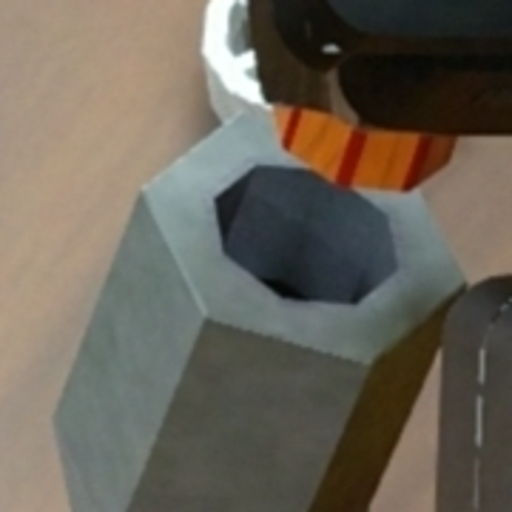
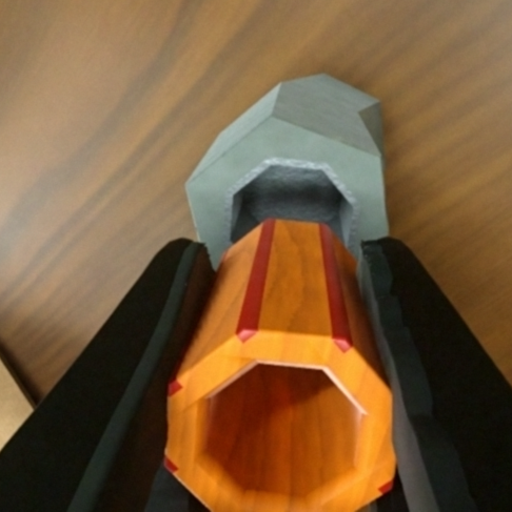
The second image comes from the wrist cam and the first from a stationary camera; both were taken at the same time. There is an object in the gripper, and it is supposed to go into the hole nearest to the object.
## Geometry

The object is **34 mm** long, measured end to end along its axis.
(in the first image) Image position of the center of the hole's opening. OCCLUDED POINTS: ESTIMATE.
(305, 234)
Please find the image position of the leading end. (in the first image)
(358, 134)
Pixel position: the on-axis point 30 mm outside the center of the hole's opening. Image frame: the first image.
(376, 65)
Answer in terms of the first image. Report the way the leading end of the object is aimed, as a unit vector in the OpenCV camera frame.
[-0.22, 0.75, 0.63]
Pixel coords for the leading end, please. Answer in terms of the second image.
(290, 285)
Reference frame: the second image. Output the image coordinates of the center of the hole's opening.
(290, 223)
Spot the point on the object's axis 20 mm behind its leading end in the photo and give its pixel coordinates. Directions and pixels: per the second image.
(286, 355)
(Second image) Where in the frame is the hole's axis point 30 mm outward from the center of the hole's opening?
(285, 311)
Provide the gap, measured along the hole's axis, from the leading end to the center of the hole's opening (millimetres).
19.9 mm
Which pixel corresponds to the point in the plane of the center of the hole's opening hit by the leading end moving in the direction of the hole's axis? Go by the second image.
(292, 233)
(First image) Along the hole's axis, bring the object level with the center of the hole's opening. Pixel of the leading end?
(312, 245)
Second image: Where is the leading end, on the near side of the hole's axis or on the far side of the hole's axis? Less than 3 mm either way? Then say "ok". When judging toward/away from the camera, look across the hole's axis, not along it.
ok
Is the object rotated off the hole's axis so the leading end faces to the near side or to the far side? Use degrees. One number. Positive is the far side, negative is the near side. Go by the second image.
6.5
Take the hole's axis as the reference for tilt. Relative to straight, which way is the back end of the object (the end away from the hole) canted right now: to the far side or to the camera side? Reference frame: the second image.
Camera side
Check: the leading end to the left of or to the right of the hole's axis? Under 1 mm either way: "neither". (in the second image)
neither
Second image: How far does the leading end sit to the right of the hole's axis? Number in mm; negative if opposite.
0.5
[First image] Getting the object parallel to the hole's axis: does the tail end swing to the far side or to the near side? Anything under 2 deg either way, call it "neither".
near side
